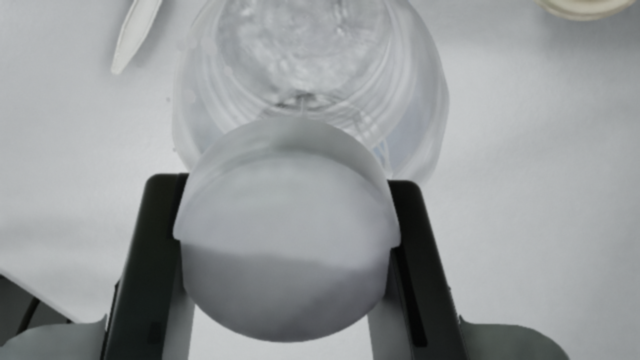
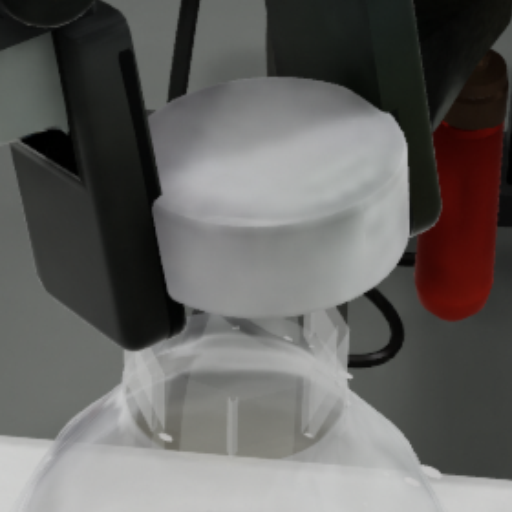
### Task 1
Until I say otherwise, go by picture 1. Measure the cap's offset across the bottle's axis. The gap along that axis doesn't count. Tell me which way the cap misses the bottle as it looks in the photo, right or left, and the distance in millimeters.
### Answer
Left, 4.4 millimeters
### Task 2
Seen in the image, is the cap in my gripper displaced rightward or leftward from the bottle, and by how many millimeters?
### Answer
Leftward, 4.4 mm
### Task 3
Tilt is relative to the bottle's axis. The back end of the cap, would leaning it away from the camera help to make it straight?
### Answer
No
